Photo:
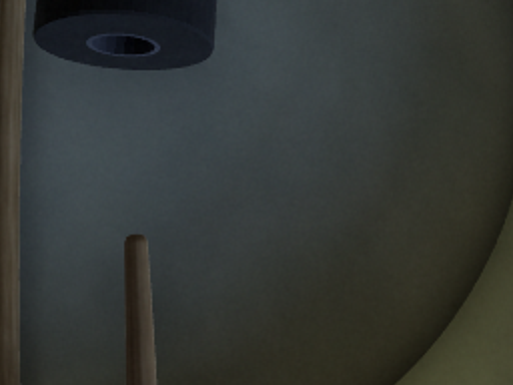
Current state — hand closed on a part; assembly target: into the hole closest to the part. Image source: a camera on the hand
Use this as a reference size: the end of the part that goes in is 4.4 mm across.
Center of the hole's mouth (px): [123, 45]
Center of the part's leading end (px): [135, 233]
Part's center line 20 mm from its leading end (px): [140, 360]
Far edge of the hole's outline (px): [123, 54]
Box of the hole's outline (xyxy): [91, 35, 154, 54]
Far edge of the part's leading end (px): [135, 234]
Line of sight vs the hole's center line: 72 degrees
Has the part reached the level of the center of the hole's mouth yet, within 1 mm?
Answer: No
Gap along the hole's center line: 31.3 mm
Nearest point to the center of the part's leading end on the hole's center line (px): [108, 232]
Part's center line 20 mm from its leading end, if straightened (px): [125, 359]
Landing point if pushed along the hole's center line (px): [150, 42]
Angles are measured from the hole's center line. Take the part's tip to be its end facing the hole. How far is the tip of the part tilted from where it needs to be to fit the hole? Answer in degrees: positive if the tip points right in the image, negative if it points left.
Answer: -7°
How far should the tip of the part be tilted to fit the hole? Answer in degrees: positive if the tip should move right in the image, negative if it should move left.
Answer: +7°
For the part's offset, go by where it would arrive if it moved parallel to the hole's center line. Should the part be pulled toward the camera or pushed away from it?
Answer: pushed
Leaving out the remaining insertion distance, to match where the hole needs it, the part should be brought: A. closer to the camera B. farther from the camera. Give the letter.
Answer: B
